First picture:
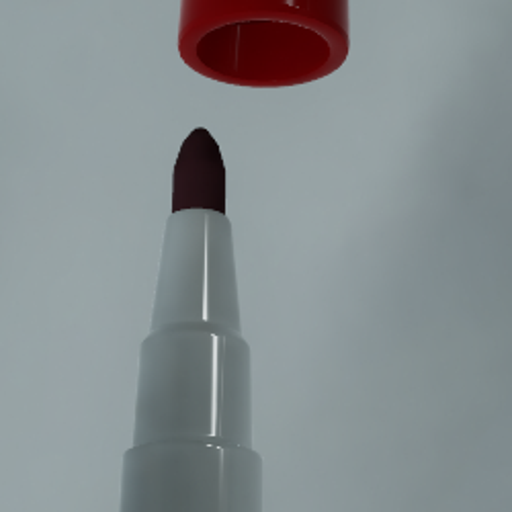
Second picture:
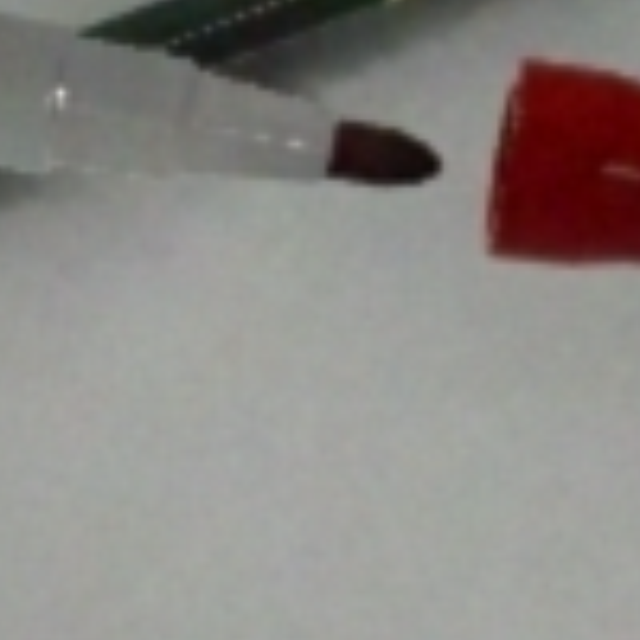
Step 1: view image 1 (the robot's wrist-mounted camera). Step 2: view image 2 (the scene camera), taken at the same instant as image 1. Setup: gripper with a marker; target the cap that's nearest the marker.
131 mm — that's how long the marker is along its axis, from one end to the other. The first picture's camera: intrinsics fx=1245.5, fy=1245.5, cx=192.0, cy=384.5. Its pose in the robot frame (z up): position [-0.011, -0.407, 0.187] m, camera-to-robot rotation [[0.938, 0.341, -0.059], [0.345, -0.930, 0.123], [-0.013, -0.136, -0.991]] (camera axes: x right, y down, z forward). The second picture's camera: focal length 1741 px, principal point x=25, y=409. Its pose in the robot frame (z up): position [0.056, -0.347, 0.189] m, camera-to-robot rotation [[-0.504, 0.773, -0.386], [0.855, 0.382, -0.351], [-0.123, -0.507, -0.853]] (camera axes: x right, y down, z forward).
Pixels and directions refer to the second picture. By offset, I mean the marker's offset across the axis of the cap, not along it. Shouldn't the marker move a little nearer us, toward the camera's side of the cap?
Yes

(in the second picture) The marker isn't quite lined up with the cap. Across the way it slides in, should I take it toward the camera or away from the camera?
toward
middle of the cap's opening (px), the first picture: x=262, y=53
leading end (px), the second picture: x=442, y=167

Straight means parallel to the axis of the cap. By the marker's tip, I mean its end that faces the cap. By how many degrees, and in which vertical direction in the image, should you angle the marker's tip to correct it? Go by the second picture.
2.6° up
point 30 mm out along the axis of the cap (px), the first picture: x=249, y=419
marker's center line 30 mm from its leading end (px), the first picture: x=192, y=468
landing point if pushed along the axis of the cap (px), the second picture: x=489, y=173
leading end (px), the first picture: x=200, y=129
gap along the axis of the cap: 3.5 mm

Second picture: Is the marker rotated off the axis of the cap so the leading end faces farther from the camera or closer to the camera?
farther
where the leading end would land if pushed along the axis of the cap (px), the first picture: x=202, y=92
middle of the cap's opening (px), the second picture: x=501, y=158
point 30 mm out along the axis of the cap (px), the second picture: x=76, y=104
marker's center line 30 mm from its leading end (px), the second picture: x=48, y=98

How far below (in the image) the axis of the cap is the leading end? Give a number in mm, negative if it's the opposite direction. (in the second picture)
1.1

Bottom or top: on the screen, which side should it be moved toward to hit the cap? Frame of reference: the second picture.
top
